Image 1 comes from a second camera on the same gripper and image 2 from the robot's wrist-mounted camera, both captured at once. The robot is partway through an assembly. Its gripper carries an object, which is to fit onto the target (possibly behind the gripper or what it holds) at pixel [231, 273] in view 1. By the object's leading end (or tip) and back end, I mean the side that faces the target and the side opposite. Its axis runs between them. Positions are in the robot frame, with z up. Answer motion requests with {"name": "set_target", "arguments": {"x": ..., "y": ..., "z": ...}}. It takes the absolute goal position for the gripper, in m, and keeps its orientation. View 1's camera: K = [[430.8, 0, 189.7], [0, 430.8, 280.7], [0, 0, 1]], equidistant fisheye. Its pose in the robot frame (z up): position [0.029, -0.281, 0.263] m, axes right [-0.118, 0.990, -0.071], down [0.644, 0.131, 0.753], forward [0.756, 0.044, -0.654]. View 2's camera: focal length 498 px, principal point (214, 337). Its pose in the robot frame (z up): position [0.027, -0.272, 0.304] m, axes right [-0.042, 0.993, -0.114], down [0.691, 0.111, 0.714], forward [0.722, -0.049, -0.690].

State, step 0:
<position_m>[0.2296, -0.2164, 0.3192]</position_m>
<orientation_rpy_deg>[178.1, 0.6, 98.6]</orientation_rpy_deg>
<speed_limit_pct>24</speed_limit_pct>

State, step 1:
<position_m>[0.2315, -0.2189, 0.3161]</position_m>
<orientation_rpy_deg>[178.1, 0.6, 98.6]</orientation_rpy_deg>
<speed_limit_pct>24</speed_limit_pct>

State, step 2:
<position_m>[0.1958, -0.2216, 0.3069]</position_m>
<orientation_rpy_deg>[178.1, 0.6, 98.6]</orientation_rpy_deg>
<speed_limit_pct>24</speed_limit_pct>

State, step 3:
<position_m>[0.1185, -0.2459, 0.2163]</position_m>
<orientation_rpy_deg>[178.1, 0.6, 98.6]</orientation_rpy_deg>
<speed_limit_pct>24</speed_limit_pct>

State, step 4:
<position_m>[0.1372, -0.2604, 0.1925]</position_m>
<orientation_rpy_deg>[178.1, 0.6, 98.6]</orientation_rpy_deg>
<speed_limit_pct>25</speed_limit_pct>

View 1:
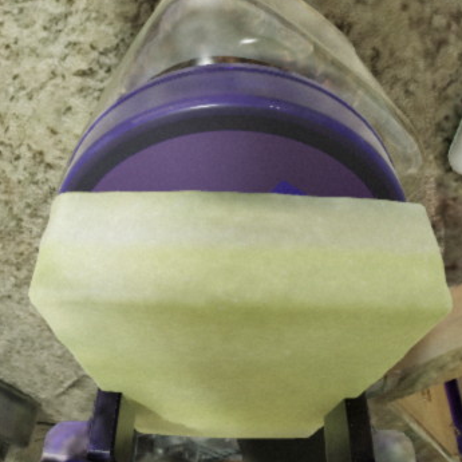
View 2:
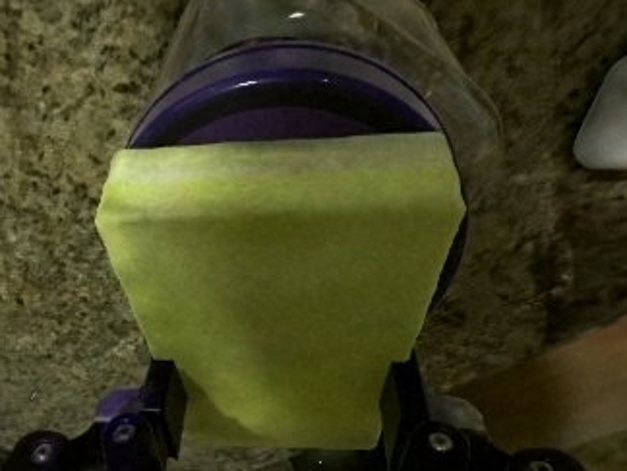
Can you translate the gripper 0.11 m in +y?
{"name": "set_target", "arguments": {"x": 0.1372, "y": -0.1504, "z": 0.1925}}

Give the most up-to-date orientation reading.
[178.1, 0.6, 98.6]
